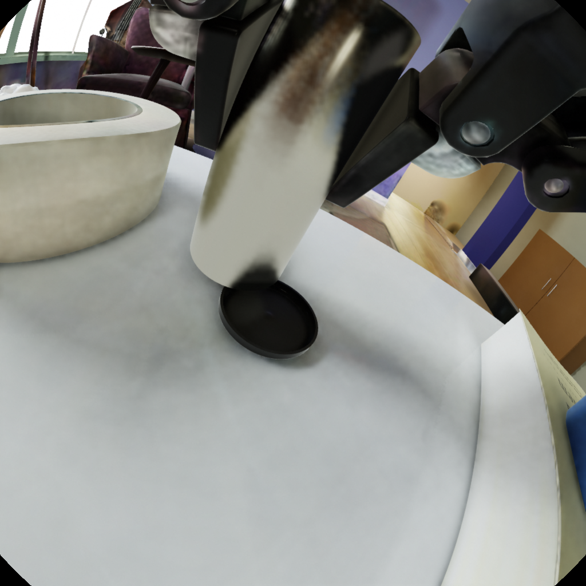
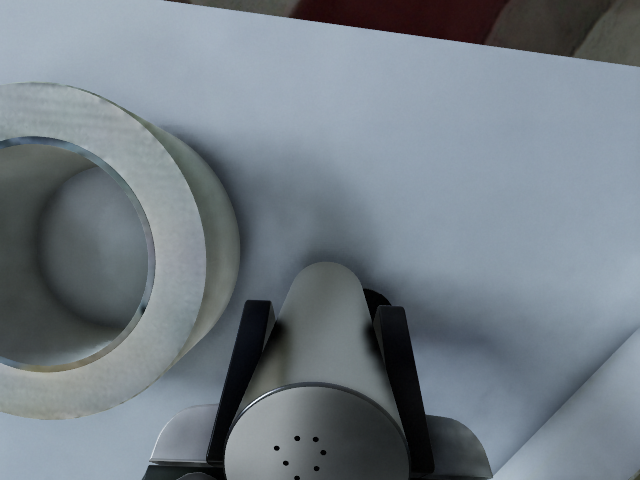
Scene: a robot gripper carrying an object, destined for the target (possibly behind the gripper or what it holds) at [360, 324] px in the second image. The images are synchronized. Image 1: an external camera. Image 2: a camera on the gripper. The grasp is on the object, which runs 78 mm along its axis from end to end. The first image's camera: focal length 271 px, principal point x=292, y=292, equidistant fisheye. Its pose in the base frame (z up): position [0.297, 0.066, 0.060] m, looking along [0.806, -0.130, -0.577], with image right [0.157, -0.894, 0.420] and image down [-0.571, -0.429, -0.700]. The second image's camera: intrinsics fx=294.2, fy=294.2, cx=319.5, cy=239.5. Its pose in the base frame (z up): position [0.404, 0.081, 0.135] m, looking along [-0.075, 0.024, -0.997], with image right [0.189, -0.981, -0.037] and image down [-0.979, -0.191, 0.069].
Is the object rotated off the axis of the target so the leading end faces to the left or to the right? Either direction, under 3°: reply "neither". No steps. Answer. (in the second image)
neither
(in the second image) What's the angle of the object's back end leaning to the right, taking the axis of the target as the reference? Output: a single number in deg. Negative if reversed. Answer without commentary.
-1
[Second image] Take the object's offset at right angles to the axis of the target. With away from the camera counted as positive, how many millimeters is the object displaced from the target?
-16 mm
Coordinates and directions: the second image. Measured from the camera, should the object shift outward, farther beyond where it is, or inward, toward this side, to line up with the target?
Outward
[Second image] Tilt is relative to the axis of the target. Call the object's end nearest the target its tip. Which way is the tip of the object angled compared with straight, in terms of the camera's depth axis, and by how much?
Toward the camera, 6°
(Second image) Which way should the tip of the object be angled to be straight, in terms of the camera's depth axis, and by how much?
Away from the camera, 6°
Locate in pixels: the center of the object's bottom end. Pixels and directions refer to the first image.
x=237, y=253
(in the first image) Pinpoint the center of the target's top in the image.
x=271, y=309
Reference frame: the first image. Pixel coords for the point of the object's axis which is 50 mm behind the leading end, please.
x=304, y=104
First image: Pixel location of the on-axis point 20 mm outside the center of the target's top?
x=299, y=260
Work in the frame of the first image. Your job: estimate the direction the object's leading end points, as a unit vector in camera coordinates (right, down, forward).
[-0.41, 0.63, 0.66]
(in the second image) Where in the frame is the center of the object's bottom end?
x=326, y=297
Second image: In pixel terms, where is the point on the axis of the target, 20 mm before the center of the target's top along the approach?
x=365, y=343
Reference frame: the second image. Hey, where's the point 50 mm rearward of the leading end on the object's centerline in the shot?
x=321, y=368
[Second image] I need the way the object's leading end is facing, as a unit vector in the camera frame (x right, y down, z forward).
[0.04, -0.17, 0.98]
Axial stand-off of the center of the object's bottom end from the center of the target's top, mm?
6 mm
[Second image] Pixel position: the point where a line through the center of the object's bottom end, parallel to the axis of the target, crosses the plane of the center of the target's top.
x=326, y=293
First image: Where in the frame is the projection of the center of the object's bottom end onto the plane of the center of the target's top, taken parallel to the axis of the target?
x=232, y=268
